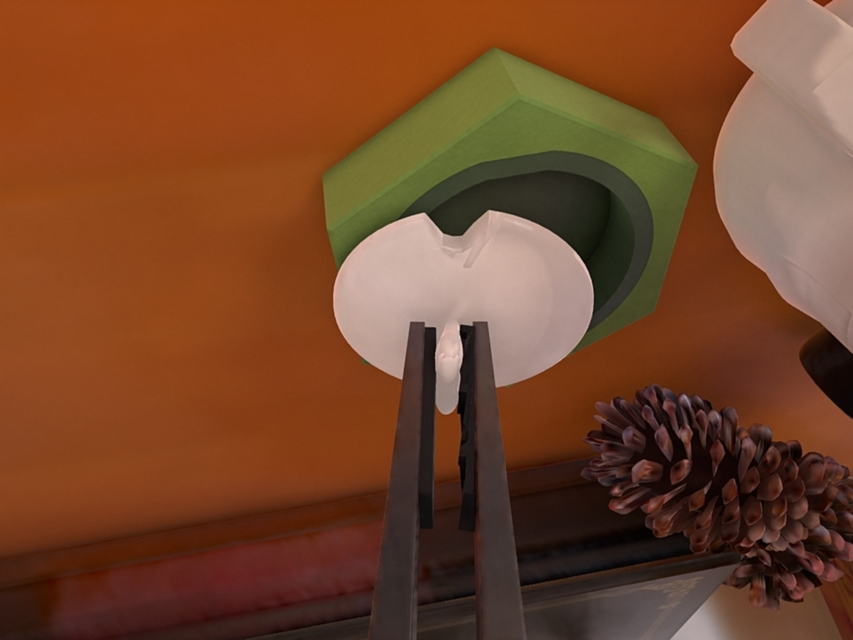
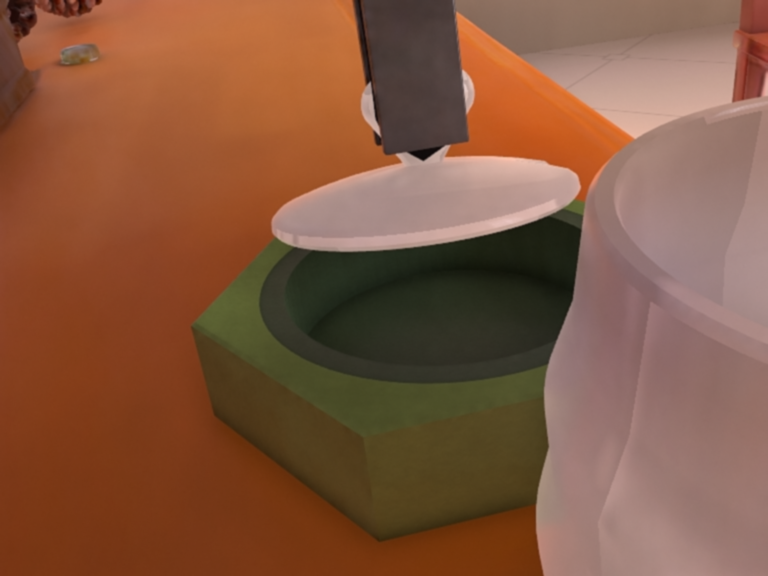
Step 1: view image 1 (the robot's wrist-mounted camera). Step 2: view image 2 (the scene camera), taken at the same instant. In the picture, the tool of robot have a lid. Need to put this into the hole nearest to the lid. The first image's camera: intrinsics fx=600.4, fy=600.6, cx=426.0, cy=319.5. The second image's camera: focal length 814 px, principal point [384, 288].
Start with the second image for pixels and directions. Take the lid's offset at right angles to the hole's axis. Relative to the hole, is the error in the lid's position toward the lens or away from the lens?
Away from the lens
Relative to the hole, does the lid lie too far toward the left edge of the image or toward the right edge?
It lies too far toward the left edge.
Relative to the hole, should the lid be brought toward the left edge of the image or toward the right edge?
It should be brought toward the right edge.
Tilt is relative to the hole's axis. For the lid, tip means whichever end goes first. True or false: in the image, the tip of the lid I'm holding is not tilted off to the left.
True
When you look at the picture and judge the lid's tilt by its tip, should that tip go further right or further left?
The tip should go further left.
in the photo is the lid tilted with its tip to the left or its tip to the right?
right
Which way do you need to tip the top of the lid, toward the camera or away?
toward
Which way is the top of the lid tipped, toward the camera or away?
away
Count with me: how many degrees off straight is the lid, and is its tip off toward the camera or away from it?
11 degrees, toward the camera.
